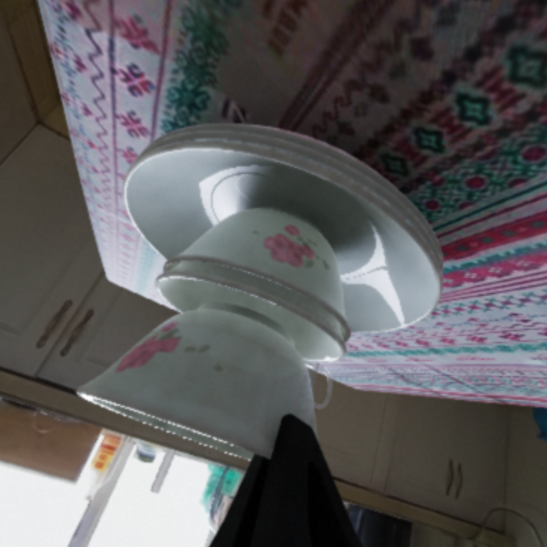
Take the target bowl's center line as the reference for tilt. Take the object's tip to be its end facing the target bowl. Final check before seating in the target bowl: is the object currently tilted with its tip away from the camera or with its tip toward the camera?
It is tilted with its tip 9° away from the camera.
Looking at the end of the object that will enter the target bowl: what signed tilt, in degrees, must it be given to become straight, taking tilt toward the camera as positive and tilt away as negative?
9°
